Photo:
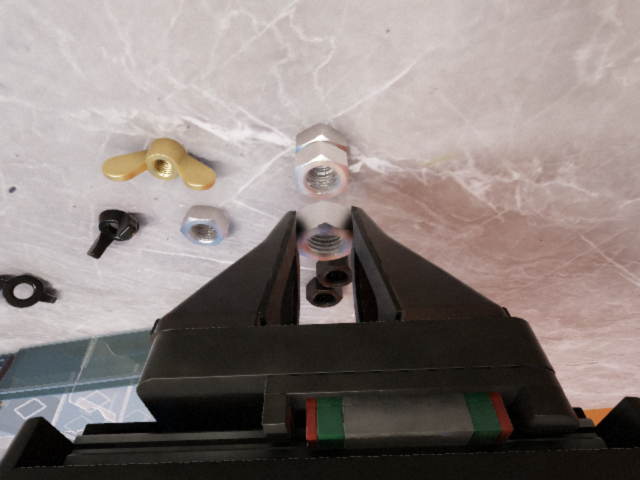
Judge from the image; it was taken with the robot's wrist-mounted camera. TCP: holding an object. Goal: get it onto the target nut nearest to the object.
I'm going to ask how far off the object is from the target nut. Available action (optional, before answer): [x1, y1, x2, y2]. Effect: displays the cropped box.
[210, 90, 390, 270]
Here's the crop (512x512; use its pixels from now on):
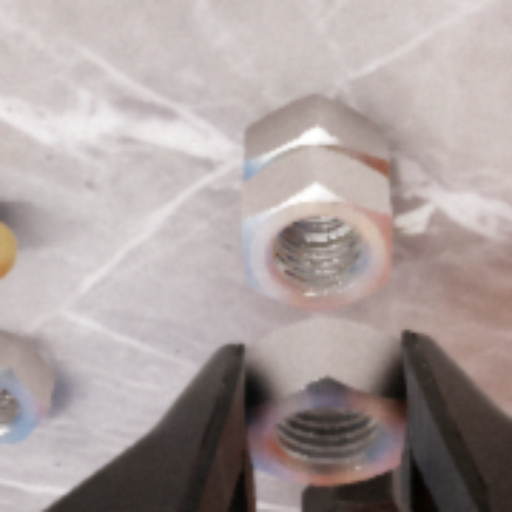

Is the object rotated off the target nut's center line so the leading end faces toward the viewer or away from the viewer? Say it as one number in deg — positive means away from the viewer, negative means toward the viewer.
-7.1

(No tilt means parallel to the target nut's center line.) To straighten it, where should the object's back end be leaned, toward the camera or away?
It should be leaned toward the camera.

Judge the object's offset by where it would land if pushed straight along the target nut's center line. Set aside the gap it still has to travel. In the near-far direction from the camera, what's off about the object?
It's too near the camera.
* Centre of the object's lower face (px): (325, 370)
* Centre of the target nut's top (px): (317, 257)
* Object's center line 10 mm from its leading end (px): (327, 430)
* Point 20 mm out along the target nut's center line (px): (320, 347)
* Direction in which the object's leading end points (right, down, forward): [-0.02, -0.83, 0.55]
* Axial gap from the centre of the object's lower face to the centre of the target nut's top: 27.1 mm
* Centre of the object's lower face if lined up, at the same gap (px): (321, 383)
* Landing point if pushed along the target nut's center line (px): (321, 244)
